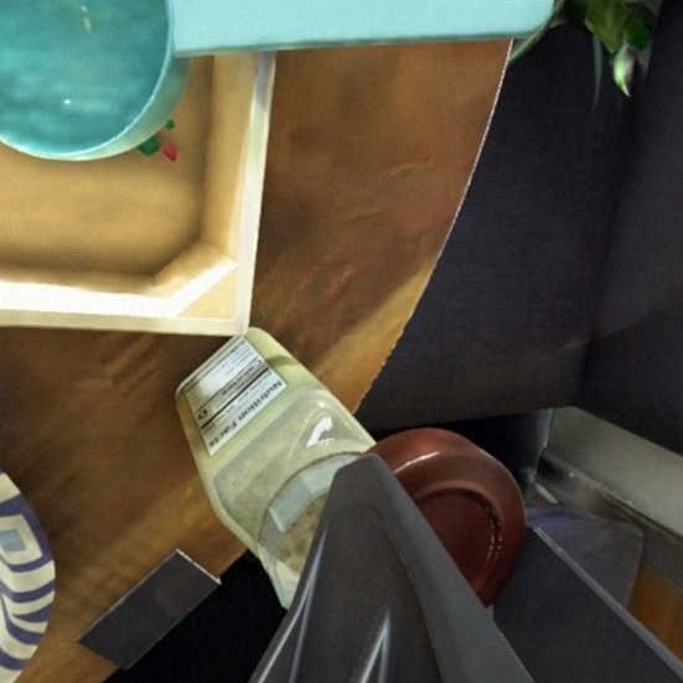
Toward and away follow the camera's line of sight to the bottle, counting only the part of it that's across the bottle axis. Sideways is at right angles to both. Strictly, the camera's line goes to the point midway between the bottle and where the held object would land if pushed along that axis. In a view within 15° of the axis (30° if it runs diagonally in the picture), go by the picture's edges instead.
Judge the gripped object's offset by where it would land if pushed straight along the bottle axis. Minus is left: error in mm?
13.6 mm
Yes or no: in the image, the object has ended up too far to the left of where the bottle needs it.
No
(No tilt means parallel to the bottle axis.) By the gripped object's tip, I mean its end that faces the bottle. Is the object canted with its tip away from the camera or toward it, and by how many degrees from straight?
Tip away from the camera, 4°
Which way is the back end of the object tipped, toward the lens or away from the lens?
Toward the lens
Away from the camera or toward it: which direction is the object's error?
Toward the camera.
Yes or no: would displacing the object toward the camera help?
No
